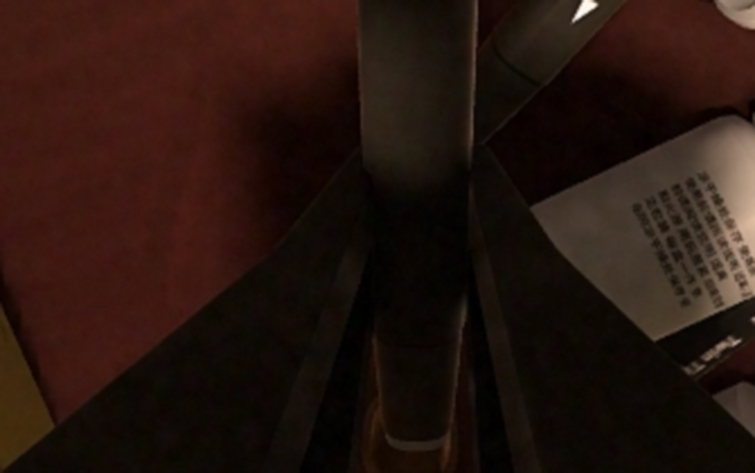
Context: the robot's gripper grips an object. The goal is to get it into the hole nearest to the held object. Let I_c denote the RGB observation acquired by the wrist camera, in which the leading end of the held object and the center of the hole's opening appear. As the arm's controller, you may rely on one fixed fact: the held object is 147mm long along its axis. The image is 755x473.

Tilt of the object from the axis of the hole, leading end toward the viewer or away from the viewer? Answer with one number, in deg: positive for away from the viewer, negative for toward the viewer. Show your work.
If it were straight, the object would be seen about 37° from end-on
It's seen about 35° from end-on
Its rear end leans 37 - 35 = 2° toward the viewer, so its leading end points away from the viewer
Answer: 2
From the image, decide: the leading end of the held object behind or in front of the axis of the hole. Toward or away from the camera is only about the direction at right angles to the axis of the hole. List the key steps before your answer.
Leading end at (417, 419), hole at (410, 436)
Gap along the axis ≈ 10.4 mm
Pushed straight in, it lands at (411, 462)
Its miss has a component of 26.2 px toward the viewer
Scale that way ≈ 5.79 px/mm
Offset = 26.2 / 5.79 = 4.5 mm
Answer: in front
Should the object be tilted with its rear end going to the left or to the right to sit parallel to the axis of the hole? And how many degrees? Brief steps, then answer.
Leading end at (417, 419)
50 mm back along its center line: (419, 176)
If it were straight, that would be at (453, 172)
The difference has a component of 33.0 px to the left
At about 6.99 px/mm, that's 33.0 / 6.99 = 4.7 mm
Its rear end leans asin(4.7 / 50) = 5° that way, so its leading end points to the right
Answer: right, 5°
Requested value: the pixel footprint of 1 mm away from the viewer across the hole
5.6
